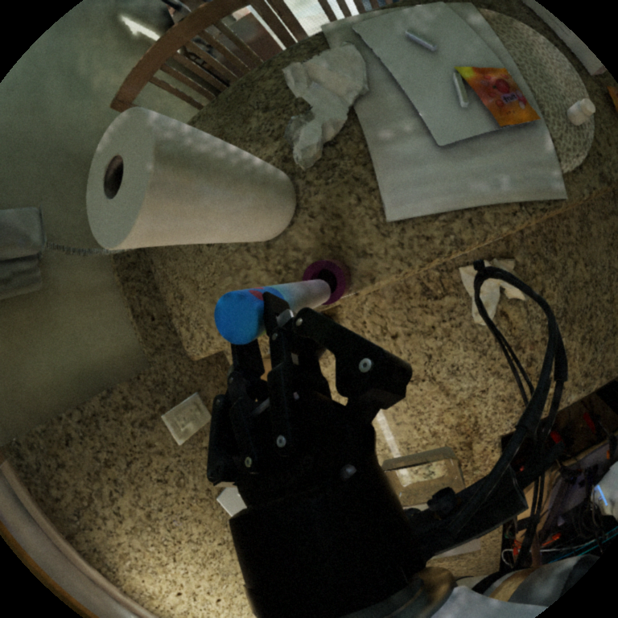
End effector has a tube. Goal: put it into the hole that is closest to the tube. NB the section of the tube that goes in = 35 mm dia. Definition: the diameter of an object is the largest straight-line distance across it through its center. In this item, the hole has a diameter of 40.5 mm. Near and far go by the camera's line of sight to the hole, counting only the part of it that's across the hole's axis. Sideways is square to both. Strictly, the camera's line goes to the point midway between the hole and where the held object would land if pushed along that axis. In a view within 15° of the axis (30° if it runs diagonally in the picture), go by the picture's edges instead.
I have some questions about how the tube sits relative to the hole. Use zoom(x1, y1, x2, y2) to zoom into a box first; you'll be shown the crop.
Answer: zoom(270, 240, 370, 340)
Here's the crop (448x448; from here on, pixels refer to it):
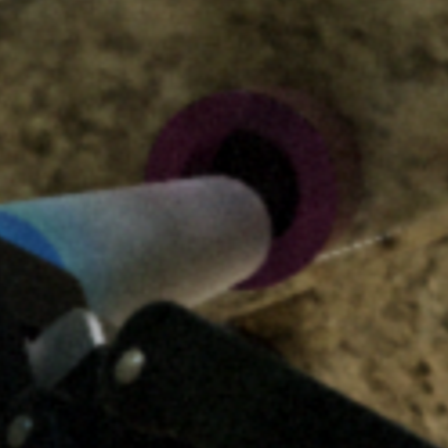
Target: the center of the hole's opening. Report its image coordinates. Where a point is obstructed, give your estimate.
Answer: (237, 191)
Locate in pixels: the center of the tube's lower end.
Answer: (218, 230)
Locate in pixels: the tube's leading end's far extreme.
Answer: (170, 253)
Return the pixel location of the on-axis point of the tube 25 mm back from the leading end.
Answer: (197, 238)
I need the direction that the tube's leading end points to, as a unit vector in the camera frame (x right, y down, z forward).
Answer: [0.28, -0.15, 0.95]
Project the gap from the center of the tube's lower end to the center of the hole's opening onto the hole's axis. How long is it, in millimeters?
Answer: Unclear at this size: probably 0 to 34 mm. A closer look would help.
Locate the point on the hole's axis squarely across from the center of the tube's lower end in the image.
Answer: (227, 196)
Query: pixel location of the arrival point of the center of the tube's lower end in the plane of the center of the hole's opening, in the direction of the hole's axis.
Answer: (229, 225)
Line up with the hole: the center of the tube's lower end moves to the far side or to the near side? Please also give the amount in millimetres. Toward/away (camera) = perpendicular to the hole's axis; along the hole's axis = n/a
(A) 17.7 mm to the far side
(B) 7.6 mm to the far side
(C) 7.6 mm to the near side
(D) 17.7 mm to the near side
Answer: C
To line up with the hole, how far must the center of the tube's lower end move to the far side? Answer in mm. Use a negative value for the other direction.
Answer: -7.6
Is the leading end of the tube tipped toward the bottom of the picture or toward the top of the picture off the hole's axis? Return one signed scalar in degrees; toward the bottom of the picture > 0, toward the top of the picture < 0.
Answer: 2.1
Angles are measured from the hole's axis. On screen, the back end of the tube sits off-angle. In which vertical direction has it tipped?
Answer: Up
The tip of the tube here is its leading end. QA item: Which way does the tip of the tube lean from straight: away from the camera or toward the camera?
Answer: The tip leans 4.9° away from the camera.
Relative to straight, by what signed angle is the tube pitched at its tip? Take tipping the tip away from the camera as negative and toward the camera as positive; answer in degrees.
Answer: -4.9°
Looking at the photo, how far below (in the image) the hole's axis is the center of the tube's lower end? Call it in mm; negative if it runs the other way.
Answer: 8.4
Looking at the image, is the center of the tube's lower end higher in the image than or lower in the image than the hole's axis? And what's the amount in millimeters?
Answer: 8.4 mm lower
